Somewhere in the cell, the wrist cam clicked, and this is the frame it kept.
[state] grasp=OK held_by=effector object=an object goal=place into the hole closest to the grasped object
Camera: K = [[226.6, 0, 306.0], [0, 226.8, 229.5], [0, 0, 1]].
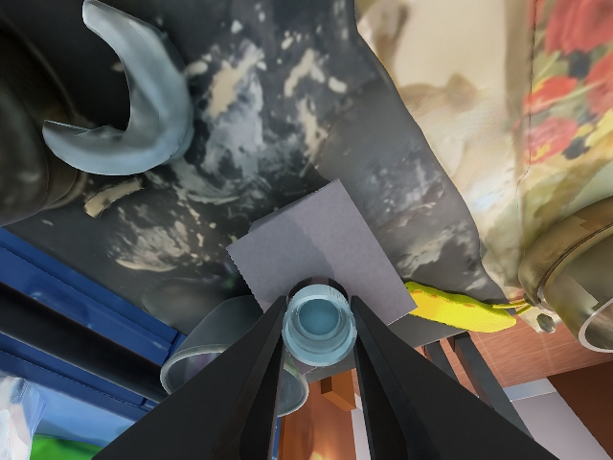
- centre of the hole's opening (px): (318,309)
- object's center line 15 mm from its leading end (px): (319,329)
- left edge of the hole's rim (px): (285,309)
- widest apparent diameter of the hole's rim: 66 px
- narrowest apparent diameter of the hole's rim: 65 px
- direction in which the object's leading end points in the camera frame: [0.05, -0.10, 0.99]
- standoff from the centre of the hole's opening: 5 mm
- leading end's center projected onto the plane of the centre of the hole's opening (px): (318,309)
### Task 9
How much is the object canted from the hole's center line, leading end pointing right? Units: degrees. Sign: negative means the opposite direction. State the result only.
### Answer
1
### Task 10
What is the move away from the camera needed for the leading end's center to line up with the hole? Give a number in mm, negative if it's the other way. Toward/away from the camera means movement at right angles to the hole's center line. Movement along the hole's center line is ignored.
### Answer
0
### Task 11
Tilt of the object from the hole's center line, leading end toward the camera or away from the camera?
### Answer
toward
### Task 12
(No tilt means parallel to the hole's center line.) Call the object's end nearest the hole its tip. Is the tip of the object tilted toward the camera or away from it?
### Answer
toward
